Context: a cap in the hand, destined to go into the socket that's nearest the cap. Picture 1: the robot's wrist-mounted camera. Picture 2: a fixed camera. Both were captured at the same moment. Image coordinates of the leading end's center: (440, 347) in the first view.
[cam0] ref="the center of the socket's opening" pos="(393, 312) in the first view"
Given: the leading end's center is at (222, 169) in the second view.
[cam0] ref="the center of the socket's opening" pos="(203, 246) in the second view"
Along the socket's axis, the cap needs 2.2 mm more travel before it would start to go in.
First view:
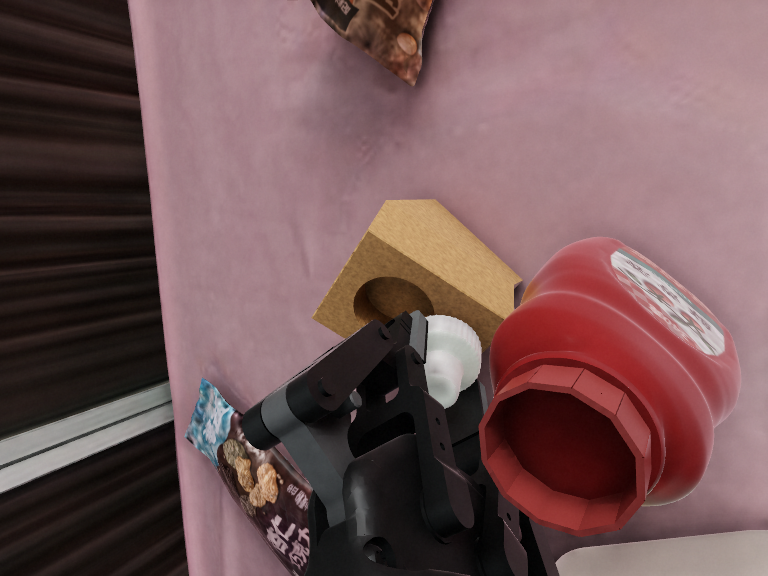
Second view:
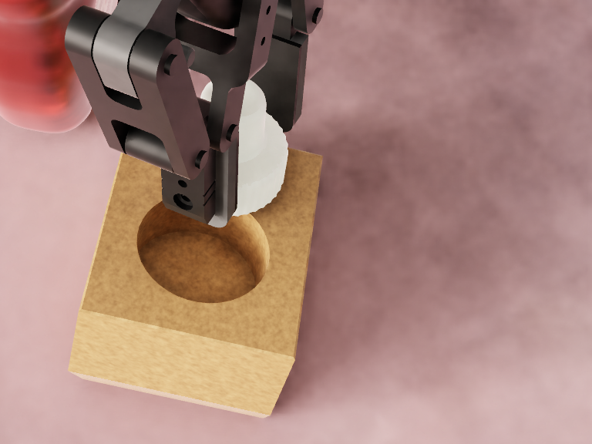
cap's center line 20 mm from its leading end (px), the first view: (437, 373)
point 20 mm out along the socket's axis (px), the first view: (383, 337)
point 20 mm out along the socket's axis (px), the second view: (215, 207)
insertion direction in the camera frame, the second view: [-0.23, 0.59, 0.78]
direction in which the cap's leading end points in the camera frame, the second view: [-0.15, 0.62, 0.77]
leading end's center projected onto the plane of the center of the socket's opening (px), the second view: (221, 174)
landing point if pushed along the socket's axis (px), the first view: (441, 344)
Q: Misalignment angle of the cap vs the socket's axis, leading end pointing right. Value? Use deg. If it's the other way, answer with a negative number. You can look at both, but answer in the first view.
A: -3
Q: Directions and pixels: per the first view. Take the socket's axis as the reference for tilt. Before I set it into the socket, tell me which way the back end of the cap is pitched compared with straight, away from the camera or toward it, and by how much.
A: Toward the camera by 4°
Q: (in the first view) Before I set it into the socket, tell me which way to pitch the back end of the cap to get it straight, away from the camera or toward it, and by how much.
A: Away from the camera by 4°
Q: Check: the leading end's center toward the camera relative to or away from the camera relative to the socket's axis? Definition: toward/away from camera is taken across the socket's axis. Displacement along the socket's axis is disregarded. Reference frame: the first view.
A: away
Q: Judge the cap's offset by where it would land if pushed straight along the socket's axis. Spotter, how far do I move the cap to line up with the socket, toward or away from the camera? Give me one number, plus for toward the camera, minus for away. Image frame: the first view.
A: +10.9 mm
